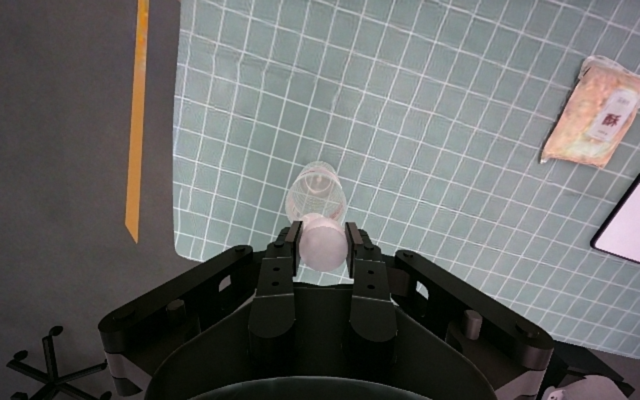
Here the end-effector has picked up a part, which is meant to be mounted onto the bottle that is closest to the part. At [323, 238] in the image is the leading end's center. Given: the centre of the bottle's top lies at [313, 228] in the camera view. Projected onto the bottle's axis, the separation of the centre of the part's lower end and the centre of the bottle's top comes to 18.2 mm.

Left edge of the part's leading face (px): [302, 237]
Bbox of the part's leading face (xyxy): [302, 217, 345, 258]
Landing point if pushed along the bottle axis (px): [323, 228]
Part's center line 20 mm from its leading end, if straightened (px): [323, 252]
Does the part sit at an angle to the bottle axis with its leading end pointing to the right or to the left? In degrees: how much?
Right, 1 deg
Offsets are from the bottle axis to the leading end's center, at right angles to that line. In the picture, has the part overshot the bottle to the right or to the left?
It has overshot to the right.
